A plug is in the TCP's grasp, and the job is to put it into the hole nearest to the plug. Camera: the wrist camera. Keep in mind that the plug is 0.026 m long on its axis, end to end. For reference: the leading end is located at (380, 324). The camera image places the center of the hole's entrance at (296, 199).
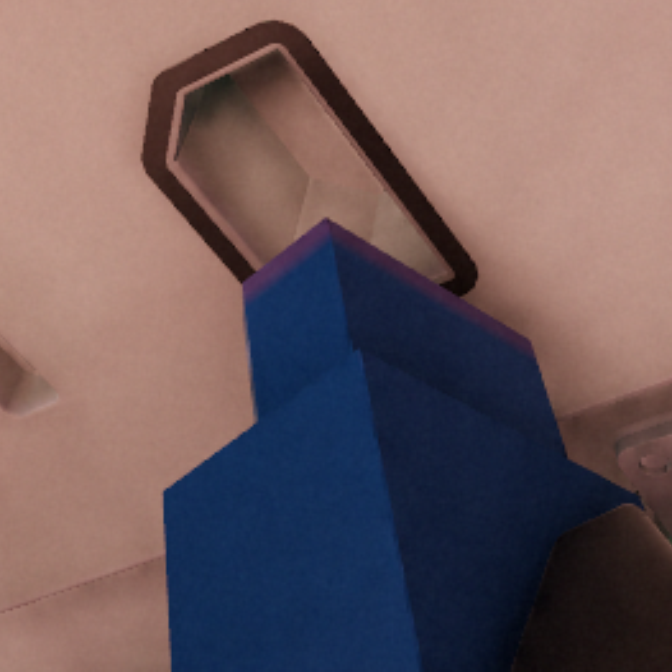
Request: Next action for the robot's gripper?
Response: Swing the plug's rear end 17° to the left and 5° nearer to the camera, pivoting on its leading end. Move the plug 6.1 mm to the left and 1.3 mm further from the camera. Then guide it straight in.
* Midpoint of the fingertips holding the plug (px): (499, 643)
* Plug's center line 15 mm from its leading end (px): (437, 589)
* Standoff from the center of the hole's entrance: 10.2 mm
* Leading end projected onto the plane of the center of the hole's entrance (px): (399, 203)
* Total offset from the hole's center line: 6.2 mm
